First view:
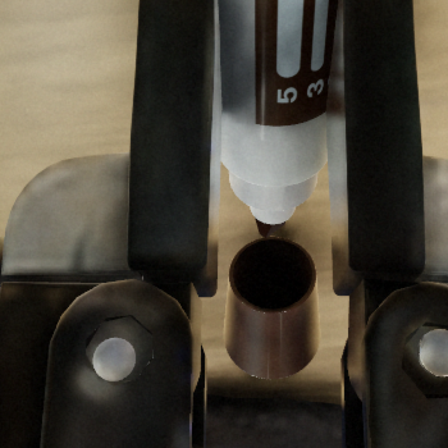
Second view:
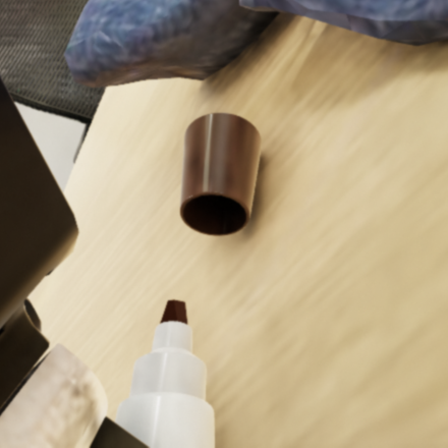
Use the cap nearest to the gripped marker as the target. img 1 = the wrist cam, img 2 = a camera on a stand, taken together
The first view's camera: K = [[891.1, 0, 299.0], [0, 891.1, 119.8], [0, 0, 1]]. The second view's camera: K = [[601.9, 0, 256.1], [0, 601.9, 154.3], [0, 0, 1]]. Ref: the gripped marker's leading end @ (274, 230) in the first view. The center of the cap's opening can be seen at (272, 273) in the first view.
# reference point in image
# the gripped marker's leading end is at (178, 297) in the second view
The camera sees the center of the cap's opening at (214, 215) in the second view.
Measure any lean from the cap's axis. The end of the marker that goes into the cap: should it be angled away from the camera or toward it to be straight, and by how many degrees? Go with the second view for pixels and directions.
Away from the camera, 1.9°
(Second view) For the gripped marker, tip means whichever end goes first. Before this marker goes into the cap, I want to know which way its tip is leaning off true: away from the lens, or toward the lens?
Toward the lens
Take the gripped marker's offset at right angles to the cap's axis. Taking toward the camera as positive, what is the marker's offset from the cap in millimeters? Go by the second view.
2.5 mm
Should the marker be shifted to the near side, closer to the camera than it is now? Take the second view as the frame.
No
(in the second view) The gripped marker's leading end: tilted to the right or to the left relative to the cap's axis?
Left
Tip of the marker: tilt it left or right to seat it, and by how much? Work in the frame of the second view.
Right by 2.6°
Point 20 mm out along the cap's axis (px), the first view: (273, 208)
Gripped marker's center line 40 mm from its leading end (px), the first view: (279, 31)
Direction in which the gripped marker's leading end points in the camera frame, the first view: [-0.04, 0.68, 0.73]
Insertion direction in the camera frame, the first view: [-0.03, 0.64, 0.77]
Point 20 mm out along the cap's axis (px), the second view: (205, 296)
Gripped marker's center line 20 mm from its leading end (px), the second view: (168, 406)
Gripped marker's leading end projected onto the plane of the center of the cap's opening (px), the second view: (192, 205)
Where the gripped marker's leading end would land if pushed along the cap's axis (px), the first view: (273, 302)
